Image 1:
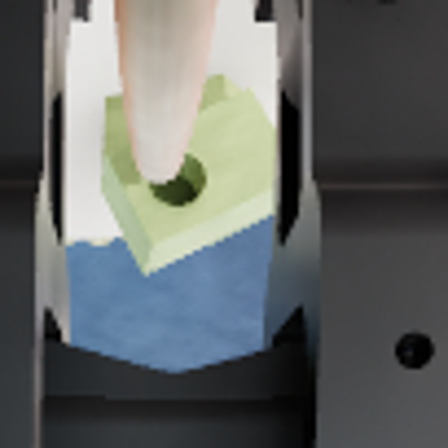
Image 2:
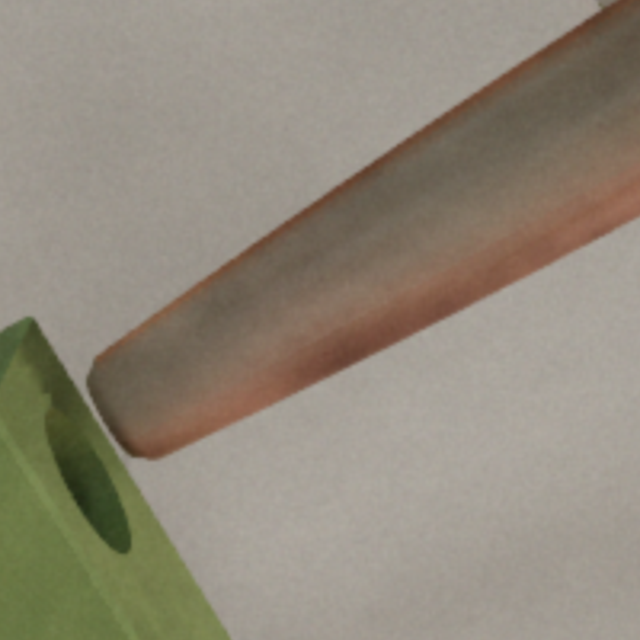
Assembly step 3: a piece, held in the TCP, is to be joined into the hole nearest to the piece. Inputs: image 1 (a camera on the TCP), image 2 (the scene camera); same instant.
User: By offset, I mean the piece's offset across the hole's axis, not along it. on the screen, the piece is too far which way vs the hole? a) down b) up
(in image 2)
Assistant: b
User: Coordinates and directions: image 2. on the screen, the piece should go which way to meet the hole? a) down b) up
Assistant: a
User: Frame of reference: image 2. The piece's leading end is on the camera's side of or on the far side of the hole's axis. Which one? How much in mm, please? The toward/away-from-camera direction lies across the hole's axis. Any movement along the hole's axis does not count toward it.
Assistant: 3.3 mm to the far side
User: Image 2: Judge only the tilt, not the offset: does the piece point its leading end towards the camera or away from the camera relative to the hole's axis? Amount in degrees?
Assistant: 4 deg towards
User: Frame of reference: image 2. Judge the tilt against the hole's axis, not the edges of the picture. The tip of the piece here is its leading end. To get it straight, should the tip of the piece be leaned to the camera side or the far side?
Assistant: Lean it 4° to the far side.
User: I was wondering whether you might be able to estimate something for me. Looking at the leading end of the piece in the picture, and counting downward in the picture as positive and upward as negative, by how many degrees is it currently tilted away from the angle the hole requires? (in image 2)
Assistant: +2°
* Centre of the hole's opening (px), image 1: (176, 178)
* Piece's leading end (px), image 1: (158, 164)
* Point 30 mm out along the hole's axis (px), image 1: (190, 135)
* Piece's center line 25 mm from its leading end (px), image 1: (160, 120)
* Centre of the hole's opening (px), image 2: (88, 481)
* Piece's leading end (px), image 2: (110, 418)
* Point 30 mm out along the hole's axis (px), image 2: (436, 296)
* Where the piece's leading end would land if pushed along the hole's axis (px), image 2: (76, 436)
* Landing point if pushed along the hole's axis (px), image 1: (157, 168)
